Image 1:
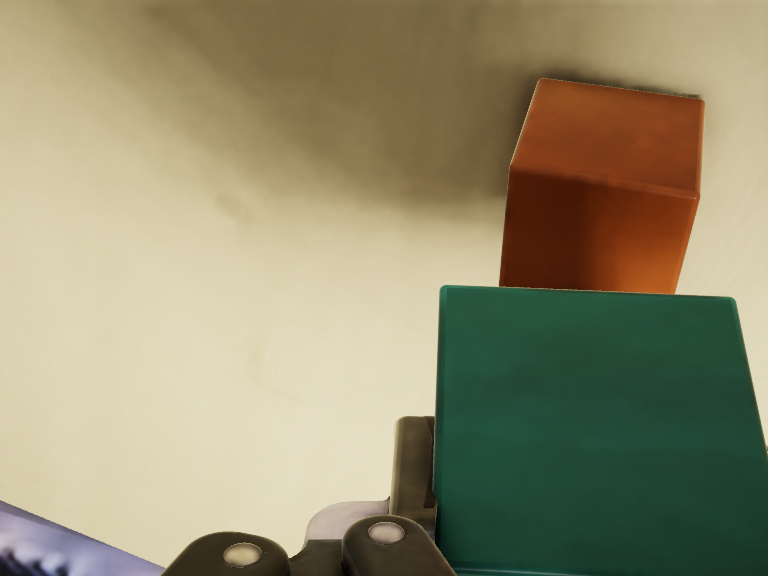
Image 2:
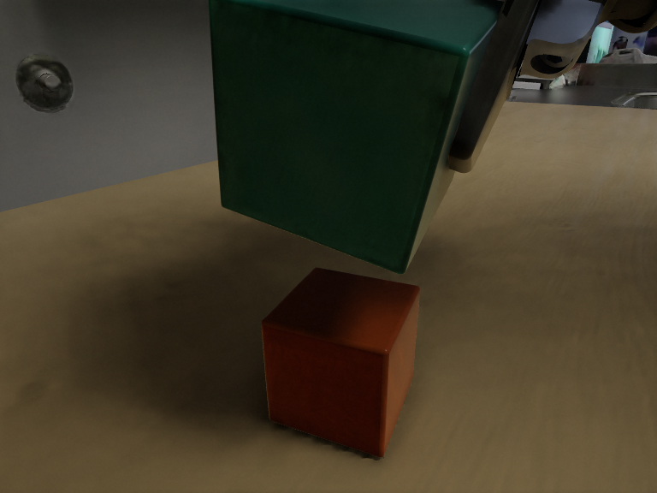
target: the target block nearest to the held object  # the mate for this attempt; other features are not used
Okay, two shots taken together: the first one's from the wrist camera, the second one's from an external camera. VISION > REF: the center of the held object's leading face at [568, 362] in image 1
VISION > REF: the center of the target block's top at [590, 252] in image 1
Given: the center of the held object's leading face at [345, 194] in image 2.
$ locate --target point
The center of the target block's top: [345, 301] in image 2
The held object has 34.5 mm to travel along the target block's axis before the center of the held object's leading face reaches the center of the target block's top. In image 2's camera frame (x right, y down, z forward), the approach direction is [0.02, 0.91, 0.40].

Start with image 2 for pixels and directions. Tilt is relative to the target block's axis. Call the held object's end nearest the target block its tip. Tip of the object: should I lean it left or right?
Right.
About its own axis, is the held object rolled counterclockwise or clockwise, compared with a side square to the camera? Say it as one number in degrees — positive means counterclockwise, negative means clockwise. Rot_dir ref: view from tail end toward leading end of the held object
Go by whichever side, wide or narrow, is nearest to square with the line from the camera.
-20
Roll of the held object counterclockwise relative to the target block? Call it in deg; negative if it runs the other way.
-1
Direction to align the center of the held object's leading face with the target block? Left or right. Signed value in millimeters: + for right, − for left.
0
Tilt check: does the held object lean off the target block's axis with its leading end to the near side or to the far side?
far side
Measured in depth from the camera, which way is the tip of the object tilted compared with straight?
Away from the camera
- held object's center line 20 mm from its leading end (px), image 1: [573, 457]
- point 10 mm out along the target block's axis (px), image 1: [584, 282]
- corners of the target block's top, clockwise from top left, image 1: [508, 164], [704, 195], [665, 333], [494, 301]
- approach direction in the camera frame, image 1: [0.28, -0.65, 0.71]
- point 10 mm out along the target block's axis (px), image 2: [345, 272]
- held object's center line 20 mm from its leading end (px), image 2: [354, 128]
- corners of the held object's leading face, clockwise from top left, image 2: [218, 208], [306, 138], [452, 183], [402, 278]
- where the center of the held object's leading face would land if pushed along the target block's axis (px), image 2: [345, 300]
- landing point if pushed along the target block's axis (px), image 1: [590, 251]
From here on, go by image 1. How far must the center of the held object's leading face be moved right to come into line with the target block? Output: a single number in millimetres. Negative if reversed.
0
